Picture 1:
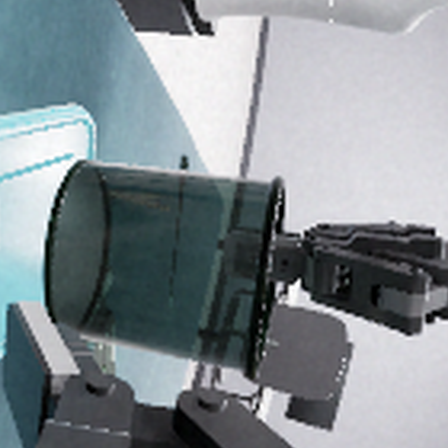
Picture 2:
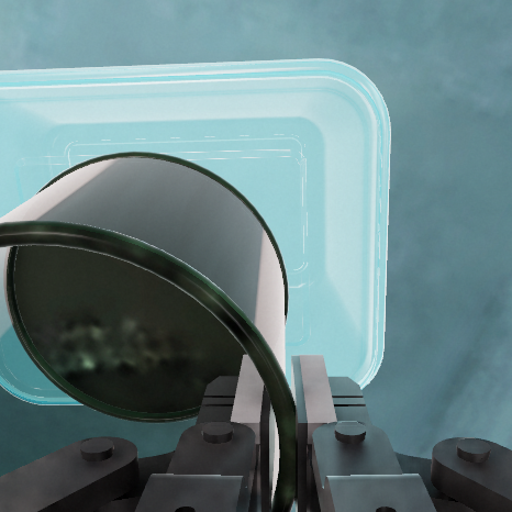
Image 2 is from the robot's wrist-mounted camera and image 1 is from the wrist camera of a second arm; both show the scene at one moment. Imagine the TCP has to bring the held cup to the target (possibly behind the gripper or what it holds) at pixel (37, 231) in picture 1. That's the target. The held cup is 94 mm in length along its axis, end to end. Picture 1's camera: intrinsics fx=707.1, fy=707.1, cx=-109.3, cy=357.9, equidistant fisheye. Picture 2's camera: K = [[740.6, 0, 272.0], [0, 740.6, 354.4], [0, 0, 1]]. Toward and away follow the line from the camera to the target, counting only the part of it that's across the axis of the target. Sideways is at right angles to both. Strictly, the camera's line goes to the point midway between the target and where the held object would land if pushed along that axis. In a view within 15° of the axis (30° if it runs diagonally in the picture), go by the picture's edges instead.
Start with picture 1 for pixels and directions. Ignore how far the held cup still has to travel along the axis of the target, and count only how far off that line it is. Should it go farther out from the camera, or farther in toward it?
Farther out from the camera, 1.0 mm.
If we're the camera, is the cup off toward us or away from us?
toward us
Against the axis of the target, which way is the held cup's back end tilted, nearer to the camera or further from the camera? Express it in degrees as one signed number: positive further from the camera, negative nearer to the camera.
1
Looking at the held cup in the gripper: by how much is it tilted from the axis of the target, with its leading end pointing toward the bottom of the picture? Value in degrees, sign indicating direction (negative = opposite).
4
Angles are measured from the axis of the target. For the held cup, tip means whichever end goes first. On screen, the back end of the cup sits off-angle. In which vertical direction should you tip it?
Down
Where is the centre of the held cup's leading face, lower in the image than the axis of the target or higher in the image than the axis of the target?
lower
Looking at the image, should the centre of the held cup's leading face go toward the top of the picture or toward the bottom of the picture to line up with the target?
up
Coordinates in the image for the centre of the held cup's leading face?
(76, 248)
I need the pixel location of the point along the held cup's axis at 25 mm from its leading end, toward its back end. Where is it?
(126, 255)
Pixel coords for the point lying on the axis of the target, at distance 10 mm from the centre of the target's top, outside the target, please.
(56, 235)
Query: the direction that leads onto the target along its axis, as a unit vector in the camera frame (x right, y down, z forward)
[-0.80, -0.26, 0.54]
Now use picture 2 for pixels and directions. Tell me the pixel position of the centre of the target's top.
(167, 257)
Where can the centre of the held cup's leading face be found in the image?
(148, 294)
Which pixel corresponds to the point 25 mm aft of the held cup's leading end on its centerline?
(132, 324)
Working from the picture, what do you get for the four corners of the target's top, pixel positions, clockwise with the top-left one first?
(10, 160), (304, 150), (308, 346), (49, 350)
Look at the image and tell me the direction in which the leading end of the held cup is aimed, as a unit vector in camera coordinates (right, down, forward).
[0.02, -0.40, 0.92]
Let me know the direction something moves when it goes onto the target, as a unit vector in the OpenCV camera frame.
[0.05, -0.46, 0.89]
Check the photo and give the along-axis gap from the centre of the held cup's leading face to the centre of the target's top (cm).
2.18
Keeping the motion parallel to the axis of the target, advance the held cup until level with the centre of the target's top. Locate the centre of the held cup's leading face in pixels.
(161, 269)
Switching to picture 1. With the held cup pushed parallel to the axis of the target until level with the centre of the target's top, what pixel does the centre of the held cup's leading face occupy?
(35, 240)
